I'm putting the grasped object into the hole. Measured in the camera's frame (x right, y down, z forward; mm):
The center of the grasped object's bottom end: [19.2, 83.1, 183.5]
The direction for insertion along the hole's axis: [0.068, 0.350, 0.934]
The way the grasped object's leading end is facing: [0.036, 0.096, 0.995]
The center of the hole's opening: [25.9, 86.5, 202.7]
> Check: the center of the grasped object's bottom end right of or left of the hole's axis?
left

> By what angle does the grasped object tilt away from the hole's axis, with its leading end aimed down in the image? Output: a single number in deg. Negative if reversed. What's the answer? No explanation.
-15

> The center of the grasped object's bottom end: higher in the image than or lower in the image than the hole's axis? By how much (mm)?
lower, 3.5 mm

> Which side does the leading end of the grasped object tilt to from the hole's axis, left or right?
left
